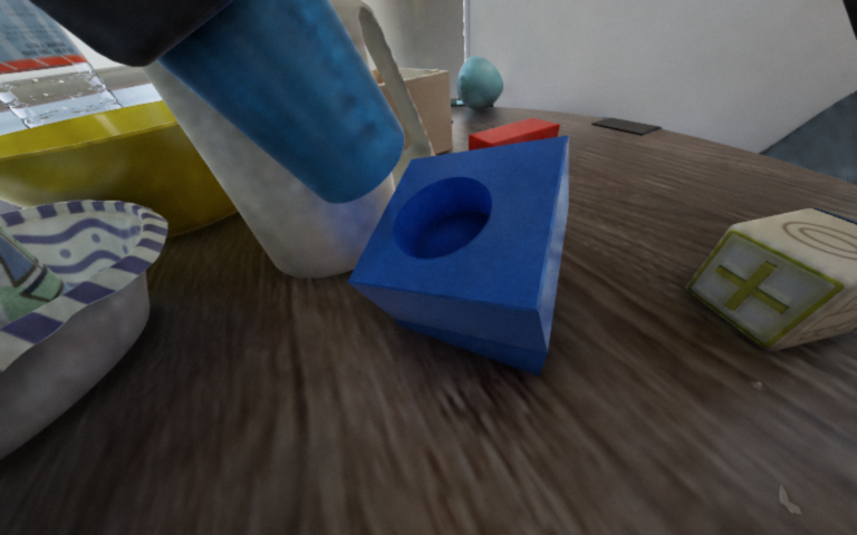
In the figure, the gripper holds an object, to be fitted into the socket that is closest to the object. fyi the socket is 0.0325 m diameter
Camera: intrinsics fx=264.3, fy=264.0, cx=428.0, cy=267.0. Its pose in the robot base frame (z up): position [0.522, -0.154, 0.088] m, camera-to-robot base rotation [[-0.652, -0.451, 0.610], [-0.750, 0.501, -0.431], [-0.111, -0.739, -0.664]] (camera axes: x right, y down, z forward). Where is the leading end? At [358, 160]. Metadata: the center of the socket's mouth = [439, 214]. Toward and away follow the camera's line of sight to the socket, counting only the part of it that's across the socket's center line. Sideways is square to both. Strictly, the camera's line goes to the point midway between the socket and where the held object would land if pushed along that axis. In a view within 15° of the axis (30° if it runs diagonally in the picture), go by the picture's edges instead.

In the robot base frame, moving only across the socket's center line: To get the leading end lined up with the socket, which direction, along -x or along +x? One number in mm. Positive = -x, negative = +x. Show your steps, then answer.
Move right ≈ 11.2 mm, along [-0.35, -0.87, 0.35]
Move to the far side ≈ -11.4 mm, along [0.94, -0.34, 0.10]
x: 11.2 × -0.35 + -11.4 × 0.94 = -14.6 mm
So: 14.6
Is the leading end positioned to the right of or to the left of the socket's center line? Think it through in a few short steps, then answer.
Leading end at [358, 160], socket at [439, 214]
Gap along the axis ≈ 22.4 mm
Pushed straight in, it lands at [398, 214]
Its miss has a component of 34.6 px left
Scale that way ≈ 3.09 px/mm
Offset = 34.6 / 3.09 = 11.2 mm
So: Left
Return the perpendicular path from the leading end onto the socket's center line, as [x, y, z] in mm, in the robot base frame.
[-14.6, -5.9, 2.8]
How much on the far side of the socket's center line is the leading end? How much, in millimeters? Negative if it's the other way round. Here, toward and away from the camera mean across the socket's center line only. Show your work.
Leading end at [358, 160], socket at [439, 214]
Gap along the axis ≈ 22.4 mm
Pushed straight in, it lands at [398, 214]
Its miss has a component of 22.2 px to the far side
Scale that way ≈ 1.95 px/mm
Offset = 22.2 / 1.95 = 11.4 mm
So: 11.4
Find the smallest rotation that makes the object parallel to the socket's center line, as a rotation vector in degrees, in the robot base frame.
[6, 5, -2]
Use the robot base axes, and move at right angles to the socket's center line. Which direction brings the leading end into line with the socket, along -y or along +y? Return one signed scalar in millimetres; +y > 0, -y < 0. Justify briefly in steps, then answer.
Move right ≈ 11.2 mm, along [-0.35, -0.87, 0.35]
Move to the far side ≈ -11.4 mm, along [0.94, -0.34, 0.10]
y: 11.2 × -0.87 + -11.4 × -0.34 = -5.9 mm
So: -5.9
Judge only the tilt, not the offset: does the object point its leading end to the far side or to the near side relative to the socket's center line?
Far side
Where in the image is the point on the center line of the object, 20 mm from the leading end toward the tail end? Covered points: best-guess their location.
[300, 91]
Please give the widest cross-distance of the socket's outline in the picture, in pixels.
107
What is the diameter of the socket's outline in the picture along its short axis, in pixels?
71
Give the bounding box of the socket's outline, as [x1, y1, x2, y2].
[392, 177, 492, 258]
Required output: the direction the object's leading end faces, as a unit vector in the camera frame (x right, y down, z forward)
[0.40, 0.39, 0.83]
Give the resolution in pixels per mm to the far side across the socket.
2.1
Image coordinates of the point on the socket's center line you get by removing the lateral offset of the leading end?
[405, 153]
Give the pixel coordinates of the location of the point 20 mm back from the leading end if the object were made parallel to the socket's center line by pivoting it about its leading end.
[304, 84]
